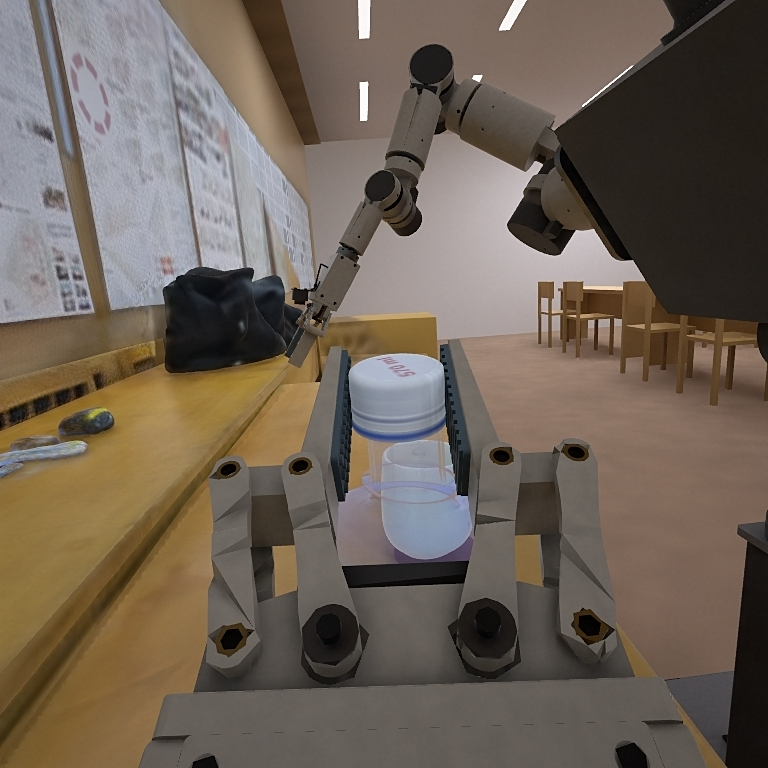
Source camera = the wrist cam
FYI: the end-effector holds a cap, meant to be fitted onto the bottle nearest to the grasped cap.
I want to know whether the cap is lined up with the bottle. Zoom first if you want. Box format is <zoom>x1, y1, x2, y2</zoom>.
<zoom>280, 340, 450, 510</zoom>
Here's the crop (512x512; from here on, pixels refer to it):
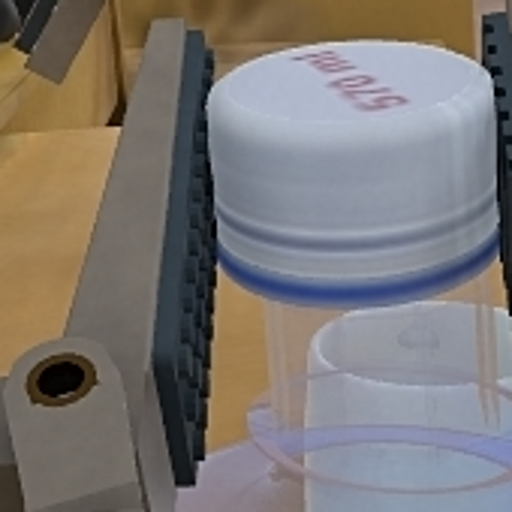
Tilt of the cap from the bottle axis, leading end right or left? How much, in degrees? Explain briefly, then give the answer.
Leading end at (359, 245)
20 mm back along its center line: (349, 86)
If it were straight, that would be at (348, 80)
The difference has a component of 0.9 px right
At about 8.67 px/mm, that's 0.9 / 8.67 = 0.1 mm
Its tail end leans asin(0.1 / 20) = 0° that way
Answer: 0 deg
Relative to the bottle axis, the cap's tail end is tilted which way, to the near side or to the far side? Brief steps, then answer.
If it were straight, the cap would be seen about 73° from end-on
It's seen about 65° from end-on
Its tail end leans 73 - 65 = 8° to the near side, so its leading end points to the far side
Answer: near side
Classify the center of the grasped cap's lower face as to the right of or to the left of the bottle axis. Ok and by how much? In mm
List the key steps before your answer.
Leading end at (359, 245), bottle at (375, 281)
Gap along the axis ≈ 3.7 mm
Pushed straight on, it lands at (361, 274)
Its miss has a component of 14.2 px left
Scale that way ≈ 8.43 px/mm
Offset = 14.2 / 8.43 = 1.7 mm
Answer: left, 1.7 mm
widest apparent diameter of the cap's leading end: 284 px
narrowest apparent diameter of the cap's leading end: 121 px
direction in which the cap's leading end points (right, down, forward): [0.07, 0.94, 0.35]
